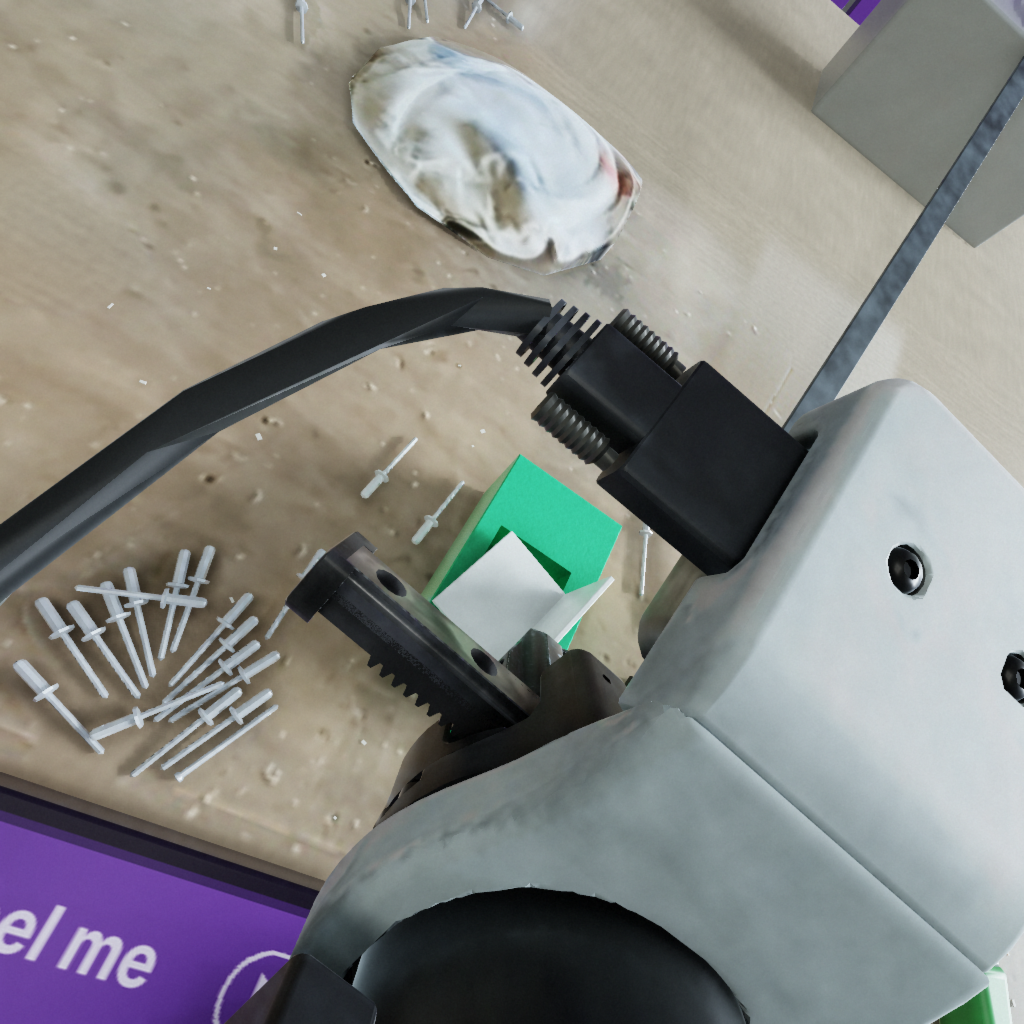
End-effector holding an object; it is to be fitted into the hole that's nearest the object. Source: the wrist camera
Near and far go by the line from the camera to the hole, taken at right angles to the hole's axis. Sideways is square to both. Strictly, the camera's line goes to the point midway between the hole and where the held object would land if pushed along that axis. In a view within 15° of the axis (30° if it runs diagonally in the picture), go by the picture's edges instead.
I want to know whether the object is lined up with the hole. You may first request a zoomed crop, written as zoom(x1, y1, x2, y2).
zoom(340, 440, 640, 740)
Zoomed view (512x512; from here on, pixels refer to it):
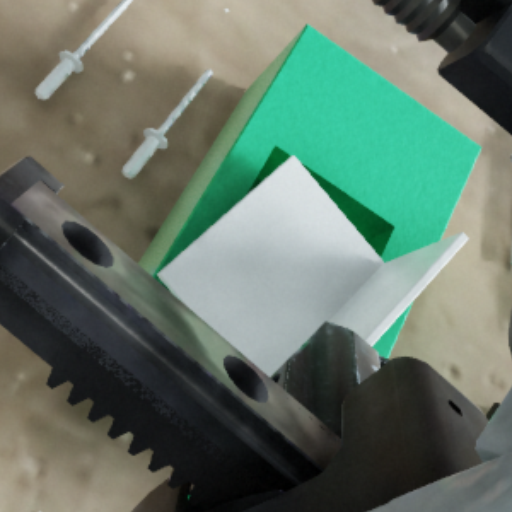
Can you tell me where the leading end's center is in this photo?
(277, 272)
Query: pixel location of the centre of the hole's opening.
(296, 261)
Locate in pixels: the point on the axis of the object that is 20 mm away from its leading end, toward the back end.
(316, 254)
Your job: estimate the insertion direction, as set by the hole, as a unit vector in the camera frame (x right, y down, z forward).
[-0.38, 0.33, 0.86]
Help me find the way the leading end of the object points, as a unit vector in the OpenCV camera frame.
[-0.40, 0.32, 0.86]
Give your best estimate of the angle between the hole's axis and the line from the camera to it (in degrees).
25
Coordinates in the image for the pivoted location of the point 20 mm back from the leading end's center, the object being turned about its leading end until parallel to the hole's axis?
(313, 252)
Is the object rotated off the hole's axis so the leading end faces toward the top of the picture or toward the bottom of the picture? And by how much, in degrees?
1° up
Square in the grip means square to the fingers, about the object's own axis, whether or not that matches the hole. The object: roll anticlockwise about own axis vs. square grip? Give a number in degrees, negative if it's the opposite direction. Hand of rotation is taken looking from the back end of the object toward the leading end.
-10
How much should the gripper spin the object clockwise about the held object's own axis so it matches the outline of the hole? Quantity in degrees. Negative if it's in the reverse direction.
-17
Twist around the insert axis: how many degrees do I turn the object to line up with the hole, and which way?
17°, counterclockwise
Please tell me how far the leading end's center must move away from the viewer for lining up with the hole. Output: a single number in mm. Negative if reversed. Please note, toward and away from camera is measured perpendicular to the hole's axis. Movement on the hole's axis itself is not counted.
7.2
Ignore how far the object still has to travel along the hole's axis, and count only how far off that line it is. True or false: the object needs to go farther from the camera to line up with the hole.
True
